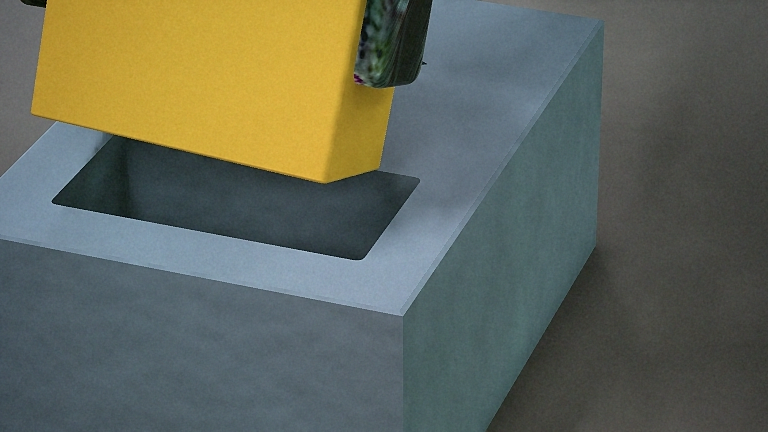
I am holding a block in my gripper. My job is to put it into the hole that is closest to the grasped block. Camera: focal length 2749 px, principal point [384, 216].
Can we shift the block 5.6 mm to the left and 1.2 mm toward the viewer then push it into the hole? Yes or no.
No. That move goes the wrong way. Swing the block's upper end 11.7 degrees to the left and 19.3 degrees toward the viewer, pivoting on its bottom. Shift the block 5.6 mm to the right and 1.2 mm toward the viewer. Then guide it straight in.

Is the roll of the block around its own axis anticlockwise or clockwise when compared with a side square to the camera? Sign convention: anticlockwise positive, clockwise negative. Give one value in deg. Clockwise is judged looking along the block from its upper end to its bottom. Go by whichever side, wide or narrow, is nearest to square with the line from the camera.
-21.7
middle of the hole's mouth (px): [237, 190]
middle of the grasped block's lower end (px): [206, 142]
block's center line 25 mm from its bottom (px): [227, 15]
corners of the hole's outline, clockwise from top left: [122, 125], [422, 178], [361, 261], [48, 203]
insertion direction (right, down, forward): [0.01, 0.87, 0.50]
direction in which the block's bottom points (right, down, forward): [-0.17, 0.97, 0.17]
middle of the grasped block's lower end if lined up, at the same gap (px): [235, 143]
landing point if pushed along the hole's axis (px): [208, 188]
